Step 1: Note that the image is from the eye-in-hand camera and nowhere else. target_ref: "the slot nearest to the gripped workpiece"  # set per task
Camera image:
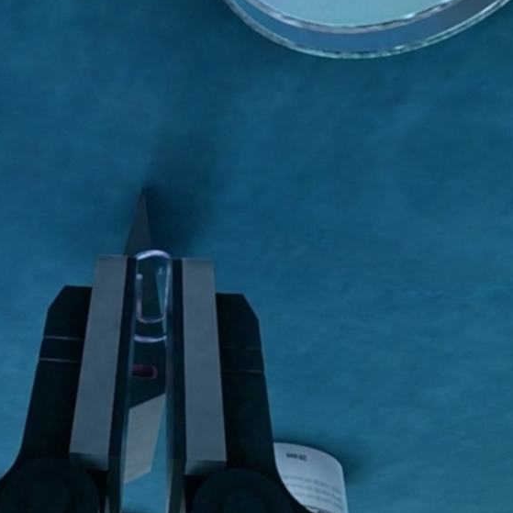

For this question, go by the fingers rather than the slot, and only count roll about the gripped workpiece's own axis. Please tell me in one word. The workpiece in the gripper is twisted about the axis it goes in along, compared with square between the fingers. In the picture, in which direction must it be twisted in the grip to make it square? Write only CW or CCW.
CW

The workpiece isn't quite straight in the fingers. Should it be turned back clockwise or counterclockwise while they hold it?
It should be turned back clockwise, 8 degrees.

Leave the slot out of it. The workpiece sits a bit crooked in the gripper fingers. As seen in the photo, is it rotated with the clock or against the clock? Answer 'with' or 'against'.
against

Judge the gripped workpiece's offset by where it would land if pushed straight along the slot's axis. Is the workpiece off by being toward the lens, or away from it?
Away from the lens, 0.9 mm.

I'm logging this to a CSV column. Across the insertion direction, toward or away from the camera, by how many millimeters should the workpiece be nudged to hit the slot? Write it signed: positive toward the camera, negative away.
0.9

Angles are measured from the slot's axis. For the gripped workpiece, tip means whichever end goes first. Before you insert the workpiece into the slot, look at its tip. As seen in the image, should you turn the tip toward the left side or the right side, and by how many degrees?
The left side, 3 degrees

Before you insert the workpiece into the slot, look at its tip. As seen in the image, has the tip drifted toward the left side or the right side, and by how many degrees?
The right side, 3 degrees

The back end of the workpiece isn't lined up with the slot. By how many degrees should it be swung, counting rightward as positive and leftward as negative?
+3°

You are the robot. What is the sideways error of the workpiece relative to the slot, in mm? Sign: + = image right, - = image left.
+3.2 mm

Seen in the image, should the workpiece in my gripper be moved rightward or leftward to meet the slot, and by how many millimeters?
Leftward, 3.2 mm

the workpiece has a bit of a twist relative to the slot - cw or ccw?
ccw
